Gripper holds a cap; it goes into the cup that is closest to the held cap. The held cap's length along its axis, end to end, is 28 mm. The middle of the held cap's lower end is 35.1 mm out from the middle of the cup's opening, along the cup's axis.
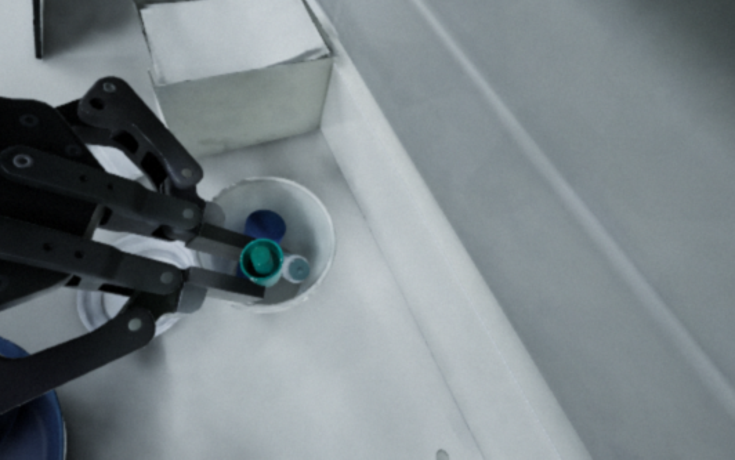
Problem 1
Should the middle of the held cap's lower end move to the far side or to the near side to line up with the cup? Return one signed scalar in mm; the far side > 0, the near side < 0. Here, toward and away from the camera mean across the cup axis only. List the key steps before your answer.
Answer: Lower end at (266, 271), cup at (267, 236)
Gap along the axis ≈ 35.1 mm
Pushed straight in, it lands at (266, 286)
Its miss has a component of 50.3 px to the near side
Scale that way ≈ 1.6 px/mm
Offset = 50.3 / 1.6 = 31.4 mm
Answer: +31.4

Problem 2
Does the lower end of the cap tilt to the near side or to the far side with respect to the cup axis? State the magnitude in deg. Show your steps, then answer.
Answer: Lower end at (266, 271)
20 mm back along its center line: (262, 260)
If it were straight, that would be at (266, 260)
The difference has a component of 0.5 px to the far side
At about 2.18 px/mm, that's 0.5 / 2.18 = 0.2 mm
Its back end leans asin(0.2 / 20) = 1° that way, so its lower end points to the near side
Answer: near side, 1 degree

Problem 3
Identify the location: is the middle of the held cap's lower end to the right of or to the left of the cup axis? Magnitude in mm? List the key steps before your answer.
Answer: Lower end at (266, 271), cup at (267, 236)
Gap along the axis ≈ 35.1 mm
Pushed straight in, it lands at (266, 286)
Its miss has a component of 1.2 px left
Scale that way ≈ 1.66 px/mm
Offset = 1.2 / 1.66 = 0.7 mm
Answer: left, 0.7 mm

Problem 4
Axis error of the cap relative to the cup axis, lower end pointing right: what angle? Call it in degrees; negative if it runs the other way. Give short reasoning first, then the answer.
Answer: Lower end at (266, 271)
20 mm back along its center line: (262, 260)
If it were straight, that would be at (266, 260)
The difference has a component of 3.7 px left
At about 2.26 px/mm, that's 3.7 / 2.26 = 1.6 mm
Its back end leans asin(1.6 / 20) = 5° that way, so its lower end points right
Answer: +5

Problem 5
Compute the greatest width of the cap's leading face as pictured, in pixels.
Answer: 32 px

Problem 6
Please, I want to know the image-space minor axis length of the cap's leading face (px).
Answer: 29 px

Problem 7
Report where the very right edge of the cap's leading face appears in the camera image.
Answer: (281, 270)

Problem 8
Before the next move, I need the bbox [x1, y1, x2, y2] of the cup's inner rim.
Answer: [196, 179, 332, 304]

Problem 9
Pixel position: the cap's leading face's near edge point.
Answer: (266, 287)

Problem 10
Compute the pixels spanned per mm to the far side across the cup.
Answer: 1.5

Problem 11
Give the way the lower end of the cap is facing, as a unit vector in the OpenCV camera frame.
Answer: [-0.08, 0.49, 0.87]

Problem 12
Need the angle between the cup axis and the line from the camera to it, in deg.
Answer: 20 degrees
